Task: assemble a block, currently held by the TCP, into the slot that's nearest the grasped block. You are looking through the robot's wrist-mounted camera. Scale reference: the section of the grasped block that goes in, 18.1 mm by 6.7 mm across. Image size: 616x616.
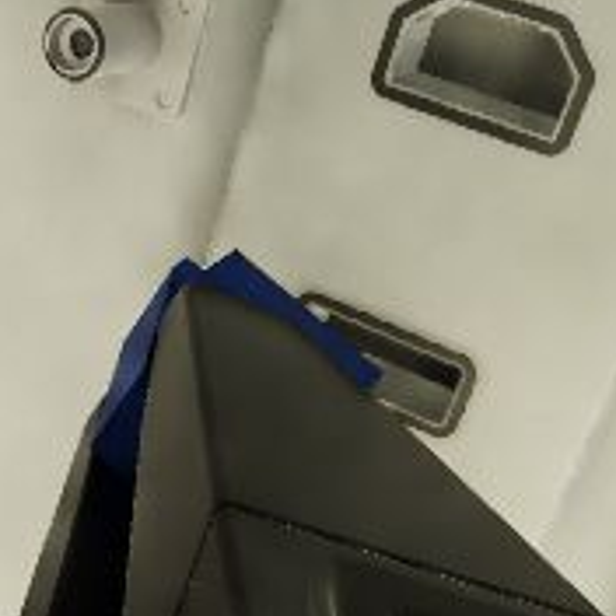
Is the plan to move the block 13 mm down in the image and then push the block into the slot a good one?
Not yet. Tilt the block's tail end 3° up in the image, pivoting on its leading end. Turn it 18° counterclockwise, as seen from its tail end. Then make that move, and guide it straight in.
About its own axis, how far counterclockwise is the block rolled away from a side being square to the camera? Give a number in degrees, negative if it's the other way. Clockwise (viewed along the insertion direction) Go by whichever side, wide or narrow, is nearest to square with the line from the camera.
9
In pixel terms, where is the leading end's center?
(290, 334)
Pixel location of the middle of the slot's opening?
(374, 364)
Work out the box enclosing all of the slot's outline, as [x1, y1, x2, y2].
[292, 304, 462, 425]
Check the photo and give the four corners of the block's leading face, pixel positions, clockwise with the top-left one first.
(235, 248), (384, 373), (344, 420), (201, 297)
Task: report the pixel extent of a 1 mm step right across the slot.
8.2
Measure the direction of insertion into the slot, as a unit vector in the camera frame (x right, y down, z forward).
[0.43, -0.26, 0.86]
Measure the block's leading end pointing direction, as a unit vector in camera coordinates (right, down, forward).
[0.46, -0.32, 0.83]
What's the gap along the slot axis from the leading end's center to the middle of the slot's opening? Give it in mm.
28 mm
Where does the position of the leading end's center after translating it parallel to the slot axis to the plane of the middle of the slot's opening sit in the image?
(377, 262)
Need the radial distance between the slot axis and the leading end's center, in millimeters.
13 mm
